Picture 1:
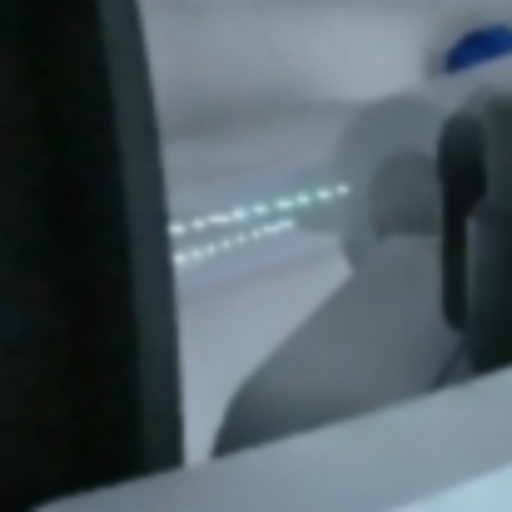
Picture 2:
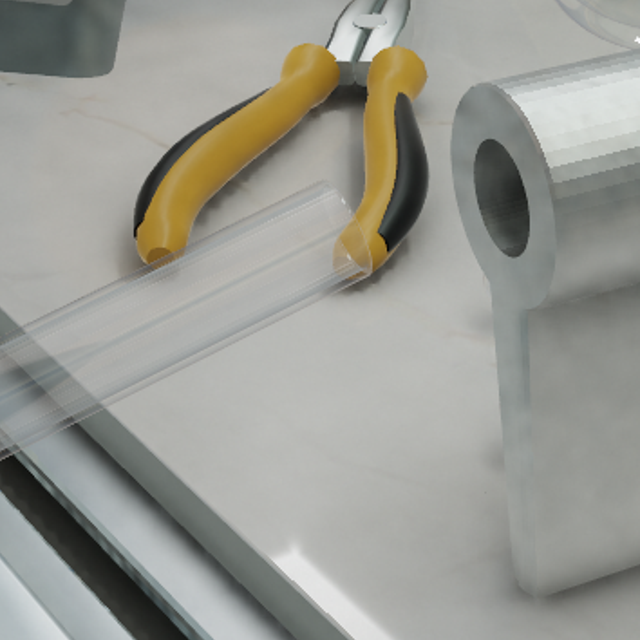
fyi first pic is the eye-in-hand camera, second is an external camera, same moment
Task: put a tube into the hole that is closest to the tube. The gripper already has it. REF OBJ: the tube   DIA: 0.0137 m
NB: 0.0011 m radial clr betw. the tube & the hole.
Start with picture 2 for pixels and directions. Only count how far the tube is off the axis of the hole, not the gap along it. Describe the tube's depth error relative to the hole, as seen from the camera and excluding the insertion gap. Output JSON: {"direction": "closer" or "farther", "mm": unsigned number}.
{"direction": "farther", "mm": 5.2}

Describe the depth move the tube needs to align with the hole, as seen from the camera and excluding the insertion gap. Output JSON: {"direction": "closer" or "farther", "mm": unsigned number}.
{"direction": "closer", "mm": 5.2}

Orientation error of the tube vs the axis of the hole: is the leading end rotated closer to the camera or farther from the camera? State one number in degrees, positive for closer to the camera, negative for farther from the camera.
5.2

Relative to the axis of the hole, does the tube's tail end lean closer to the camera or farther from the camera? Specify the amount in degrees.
Farther, 5.2°

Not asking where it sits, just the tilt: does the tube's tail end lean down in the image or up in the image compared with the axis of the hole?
Down

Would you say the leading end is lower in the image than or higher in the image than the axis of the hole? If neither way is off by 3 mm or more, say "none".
none

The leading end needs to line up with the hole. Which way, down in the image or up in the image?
Down

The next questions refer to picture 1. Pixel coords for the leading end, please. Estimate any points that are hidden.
(318, 204)

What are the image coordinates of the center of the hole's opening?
(414, 211)

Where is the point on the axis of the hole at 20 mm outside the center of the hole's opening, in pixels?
(328, 248)

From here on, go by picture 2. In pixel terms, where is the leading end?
(346, 227)

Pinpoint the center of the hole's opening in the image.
(501, 198)

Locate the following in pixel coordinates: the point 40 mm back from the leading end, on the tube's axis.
(63, 367)

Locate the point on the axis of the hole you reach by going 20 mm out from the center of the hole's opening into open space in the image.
(360, 233)

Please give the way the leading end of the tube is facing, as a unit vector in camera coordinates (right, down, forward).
[0.85, -0.44, 0.30]

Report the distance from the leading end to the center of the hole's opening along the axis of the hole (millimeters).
19.8 mm

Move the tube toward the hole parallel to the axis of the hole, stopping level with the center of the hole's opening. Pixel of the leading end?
(483, 194)

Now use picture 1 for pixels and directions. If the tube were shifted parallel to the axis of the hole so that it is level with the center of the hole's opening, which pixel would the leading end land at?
(404, 170)
